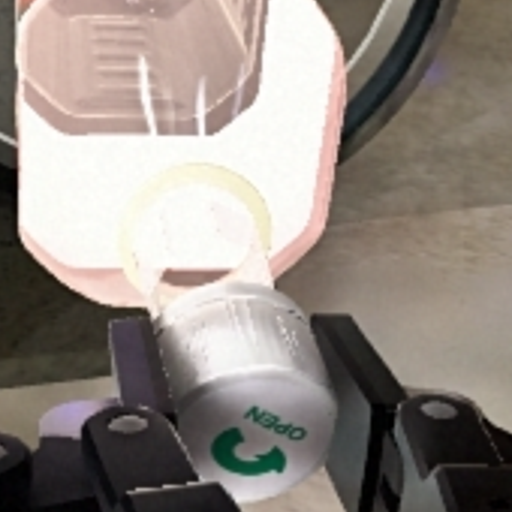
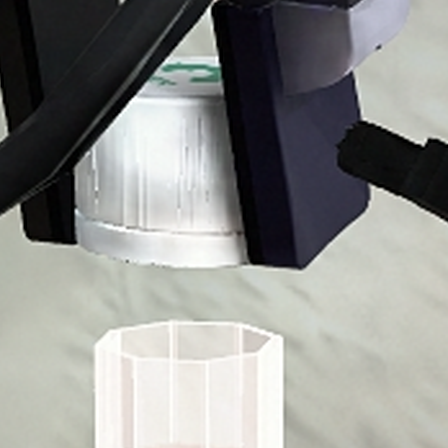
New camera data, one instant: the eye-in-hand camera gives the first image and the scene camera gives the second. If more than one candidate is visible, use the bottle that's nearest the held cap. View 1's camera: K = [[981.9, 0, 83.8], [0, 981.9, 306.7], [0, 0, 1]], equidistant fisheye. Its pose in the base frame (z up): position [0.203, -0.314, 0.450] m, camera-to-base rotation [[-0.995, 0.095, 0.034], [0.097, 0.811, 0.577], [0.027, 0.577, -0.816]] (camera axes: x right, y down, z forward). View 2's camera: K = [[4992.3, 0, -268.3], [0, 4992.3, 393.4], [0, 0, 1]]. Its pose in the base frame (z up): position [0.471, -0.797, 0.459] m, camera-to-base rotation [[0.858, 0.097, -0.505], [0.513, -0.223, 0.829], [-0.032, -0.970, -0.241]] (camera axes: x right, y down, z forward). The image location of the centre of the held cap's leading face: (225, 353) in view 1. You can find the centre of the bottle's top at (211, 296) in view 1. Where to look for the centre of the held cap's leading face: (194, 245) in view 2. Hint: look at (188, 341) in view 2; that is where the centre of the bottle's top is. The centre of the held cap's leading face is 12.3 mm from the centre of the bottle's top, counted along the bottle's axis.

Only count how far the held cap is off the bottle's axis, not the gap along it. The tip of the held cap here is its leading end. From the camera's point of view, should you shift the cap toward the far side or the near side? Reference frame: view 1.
The near side

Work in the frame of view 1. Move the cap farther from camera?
No
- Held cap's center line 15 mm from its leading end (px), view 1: (238, 408)
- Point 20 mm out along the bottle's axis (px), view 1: (226, 363)
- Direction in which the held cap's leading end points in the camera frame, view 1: [-0.04, -0.57, 0.82]
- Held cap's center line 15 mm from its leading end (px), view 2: (192, 135)
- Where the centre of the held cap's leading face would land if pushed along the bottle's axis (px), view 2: (195, 334)
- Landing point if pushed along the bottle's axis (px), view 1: (215, 312)

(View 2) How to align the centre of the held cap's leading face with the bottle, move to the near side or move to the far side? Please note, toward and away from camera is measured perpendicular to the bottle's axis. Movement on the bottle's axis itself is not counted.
Near side

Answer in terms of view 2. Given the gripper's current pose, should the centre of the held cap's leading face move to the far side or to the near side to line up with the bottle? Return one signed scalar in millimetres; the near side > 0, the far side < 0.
3.9
